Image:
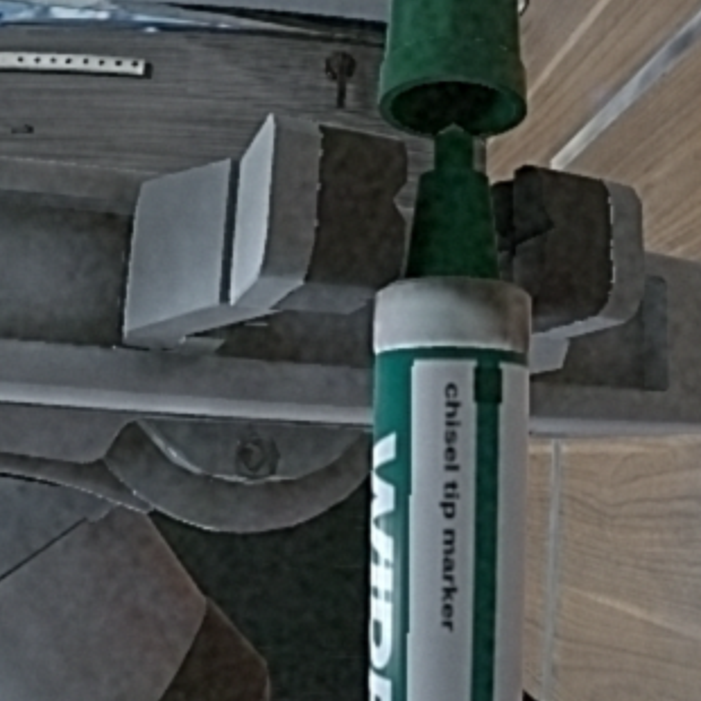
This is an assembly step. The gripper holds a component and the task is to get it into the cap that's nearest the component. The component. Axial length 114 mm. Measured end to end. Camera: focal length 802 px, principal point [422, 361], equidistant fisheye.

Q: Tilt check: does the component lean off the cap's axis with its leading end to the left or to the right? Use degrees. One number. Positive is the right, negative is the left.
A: -1

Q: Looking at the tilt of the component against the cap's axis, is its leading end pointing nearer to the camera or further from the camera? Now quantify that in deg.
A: 1 deg nearer

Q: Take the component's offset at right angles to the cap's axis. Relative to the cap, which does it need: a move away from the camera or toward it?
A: away

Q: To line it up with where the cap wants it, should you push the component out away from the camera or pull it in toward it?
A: Push out
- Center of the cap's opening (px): [452, 110]
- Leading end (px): [454, 123]
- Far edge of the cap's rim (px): [452, 136]
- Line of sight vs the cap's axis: 63 deg
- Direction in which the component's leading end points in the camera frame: [0.02, -0.99, 0.12]
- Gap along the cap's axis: 2.8 mm
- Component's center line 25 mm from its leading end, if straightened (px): [449, 337]
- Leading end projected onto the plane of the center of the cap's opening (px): [454, 102]
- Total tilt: 2 deg
